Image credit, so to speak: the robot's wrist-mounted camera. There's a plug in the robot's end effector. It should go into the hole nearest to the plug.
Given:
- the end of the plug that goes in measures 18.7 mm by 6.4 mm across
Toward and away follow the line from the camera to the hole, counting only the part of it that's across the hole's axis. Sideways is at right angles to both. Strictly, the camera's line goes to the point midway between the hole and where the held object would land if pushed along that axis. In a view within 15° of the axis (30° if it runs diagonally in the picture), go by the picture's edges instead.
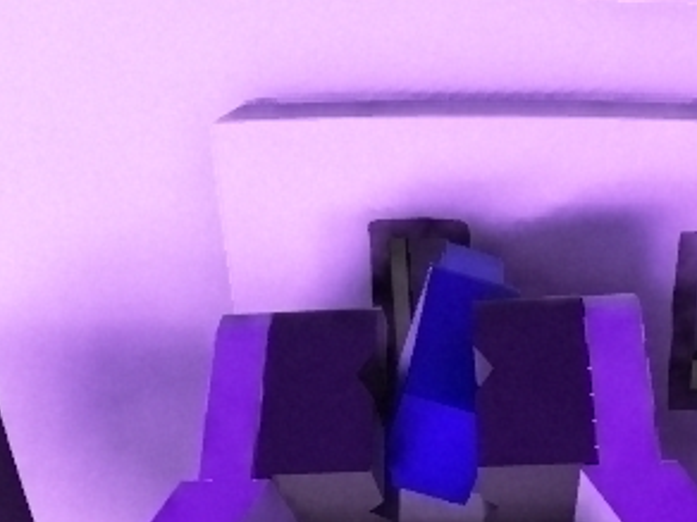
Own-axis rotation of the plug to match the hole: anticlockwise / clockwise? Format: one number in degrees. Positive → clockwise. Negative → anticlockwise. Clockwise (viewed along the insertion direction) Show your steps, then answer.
Across its leading end, its midline runs from (422, 313) to (475, 329)
Matched to the hole, that would run from (421, 322) to (476, 321)
So it's rolled about 20° clockwise
Final answer: -20
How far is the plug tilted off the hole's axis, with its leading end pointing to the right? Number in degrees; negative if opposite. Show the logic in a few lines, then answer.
Leading end at (449, 321)
20 mm back along its center line: (439, 411)
If it were straight, that would be at (413, 409)
The difference has a component of 25.2 px to the right
At about 10.44 px/mm, that's 25.2 / 10.44 = 2.4 mm
Its back end leans asin(2.4 / 20) = 7° that way, so its leading end points to the left
Final answer: -7
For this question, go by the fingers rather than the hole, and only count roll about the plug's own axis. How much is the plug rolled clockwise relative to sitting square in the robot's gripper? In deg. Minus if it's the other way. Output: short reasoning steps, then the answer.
Across its leading end, its midline runs from (422, 313) to (475, 329)
Square in the fingers, that would run from (421, 323) to (476, 320)
So it's rolled about 21° clockwise
Final answer: +21
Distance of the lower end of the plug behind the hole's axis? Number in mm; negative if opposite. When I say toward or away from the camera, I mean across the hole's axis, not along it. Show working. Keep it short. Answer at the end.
Leading end at (449, 321), hole at (422, 314)
Gap along the axis ≈ 4.2 mm
Pushed straight in, it lands at (455, 307)
Its miss has a component of 19.5 px toward the viewer
Scale that way ≈ 7.5 px/mm
Offset = 19.5 / 7.5 = 2.6 mm
Final answer: -2.6
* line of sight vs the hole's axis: 27 deg
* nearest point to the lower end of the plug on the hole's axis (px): (415, 328)
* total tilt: 7 deg
